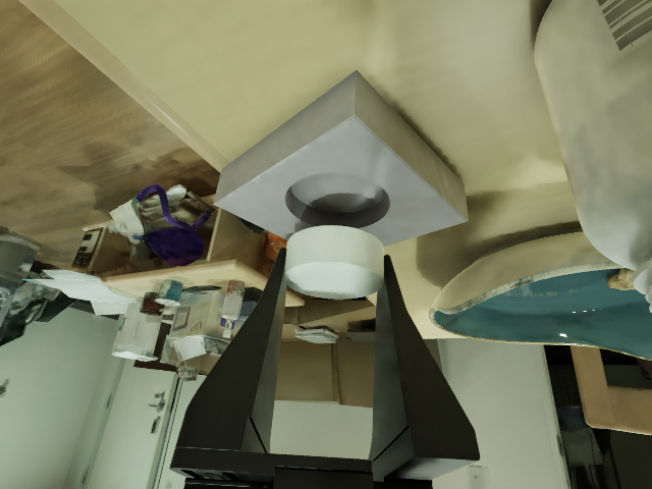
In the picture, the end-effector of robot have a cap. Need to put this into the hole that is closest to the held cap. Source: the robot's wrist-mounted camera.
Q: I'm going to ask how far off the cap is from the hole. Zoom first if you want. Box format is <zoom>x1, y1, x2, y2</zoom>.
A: <zoom>240, 150, 420, 330</zoom>
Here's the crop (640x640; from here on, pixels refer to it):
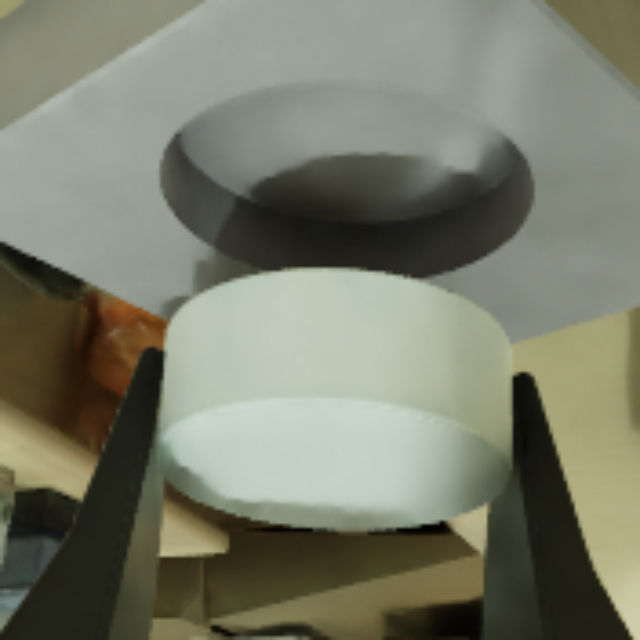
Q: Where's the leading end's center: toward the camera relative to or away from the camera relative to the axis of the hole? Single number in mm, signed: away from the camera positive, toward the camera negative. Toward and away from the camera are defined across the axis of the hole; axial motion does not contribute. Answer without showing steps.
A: 13.3
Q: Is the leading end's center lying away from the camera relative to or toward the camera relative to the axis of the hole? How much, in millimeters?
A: 13.3 mm away
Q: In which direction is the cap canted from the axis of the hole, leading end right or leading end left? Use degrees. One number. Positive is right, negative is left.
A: -0.7
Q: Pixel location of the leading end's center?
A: (337, 352)
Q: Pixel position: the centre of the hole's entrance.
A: (345, 195)
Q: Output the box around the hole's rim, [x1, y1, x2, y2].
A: [160, 81, 533, 283]
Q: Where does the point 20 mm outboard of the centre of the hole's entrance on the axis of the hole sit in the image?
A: (336, 338)
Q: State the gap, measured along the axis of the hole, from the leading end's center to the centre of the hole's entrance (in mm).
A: 15.6
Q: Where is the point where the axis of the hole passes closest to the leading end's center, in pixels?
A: (338, 305)
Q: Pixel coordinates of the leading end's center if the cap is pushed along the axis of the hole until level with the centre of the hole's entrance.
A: (344, 248)
